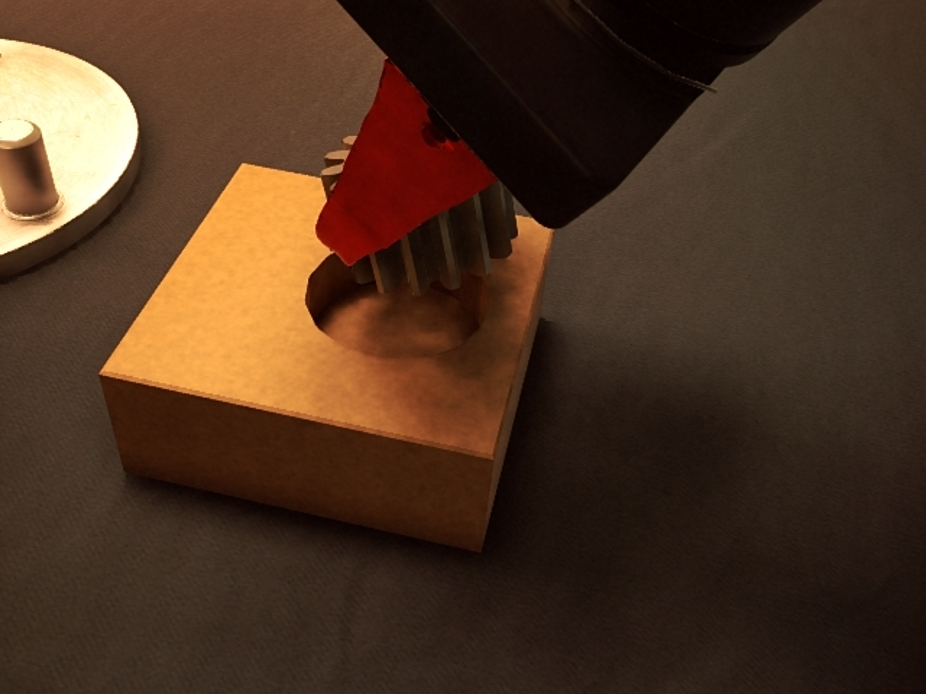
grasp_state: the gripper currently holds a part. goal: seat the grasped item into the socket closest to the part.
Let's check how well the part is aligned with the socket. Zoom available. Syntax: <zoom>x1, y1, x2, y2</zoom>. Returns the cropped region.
<zoom>220, 80, 600, 460</zoom>
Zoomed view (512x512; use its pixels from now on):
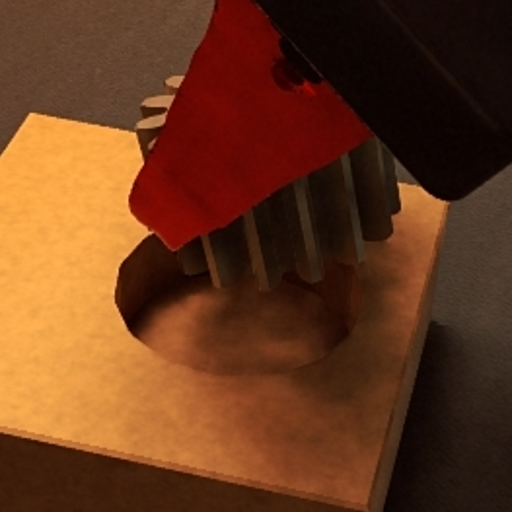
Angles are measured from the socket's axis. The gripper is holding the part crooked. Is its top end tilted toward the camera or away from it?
away
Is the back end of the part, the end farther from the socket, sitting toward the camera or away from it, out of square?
Away from it
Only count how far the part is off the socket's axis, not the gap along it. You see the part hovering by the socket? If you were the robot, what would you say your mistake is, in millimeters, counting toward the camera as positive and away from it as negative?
-9.0 mm
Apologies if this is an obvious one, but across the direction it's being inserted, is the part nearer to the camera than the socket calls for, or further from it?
further
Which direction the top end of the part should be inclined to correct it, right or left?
It should be inclined to the right.
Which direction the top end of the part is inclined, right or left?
It is inclined to the left.
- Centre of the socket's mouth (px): (239, 289)
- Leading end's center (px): (283, 224)
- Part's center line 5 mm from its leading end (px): (279, 200)
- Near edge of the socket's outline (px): (233, 377)
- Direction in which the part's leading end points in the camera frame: [0.16, 0.78, 0.60]
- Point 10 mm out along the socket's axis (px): (241, 245)
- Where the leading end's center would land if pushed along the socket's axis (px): (281, 258)
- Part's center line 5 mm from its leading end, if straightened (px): (285, 202)
